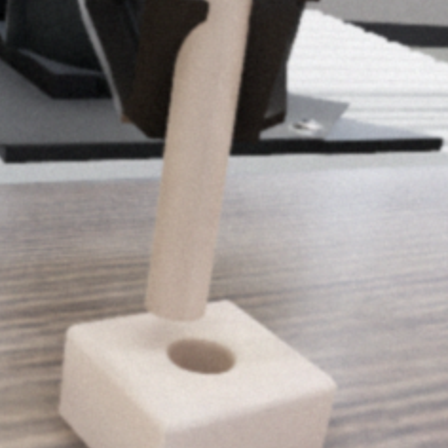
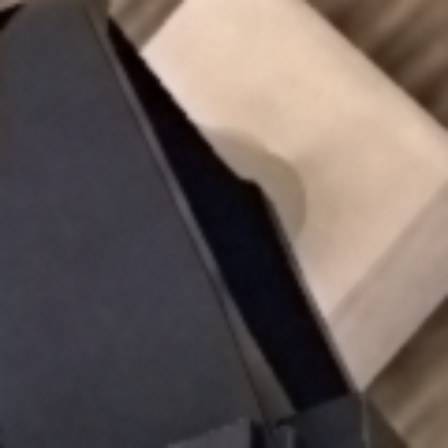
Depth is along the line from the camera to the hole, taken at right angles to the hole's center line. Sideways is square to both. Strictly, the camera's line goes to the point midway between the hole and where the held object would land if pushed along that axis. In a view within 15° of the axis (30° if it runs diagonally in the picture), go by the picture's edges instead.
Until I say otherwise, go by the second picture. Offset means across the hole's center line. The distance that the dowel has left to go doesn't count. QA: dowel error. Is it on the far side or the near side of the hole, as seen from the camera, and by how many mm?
Near side, 6 mm
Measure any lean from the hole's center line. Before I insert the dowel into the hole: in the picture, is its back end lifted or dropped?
Dropped
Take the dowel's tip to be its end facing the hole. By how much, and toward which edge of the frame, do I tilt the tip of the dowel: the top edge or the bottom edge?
3.6° toward the bottom edge
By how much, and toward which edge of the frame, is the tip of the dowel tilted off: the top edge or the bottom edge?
3.6° toward the top edge
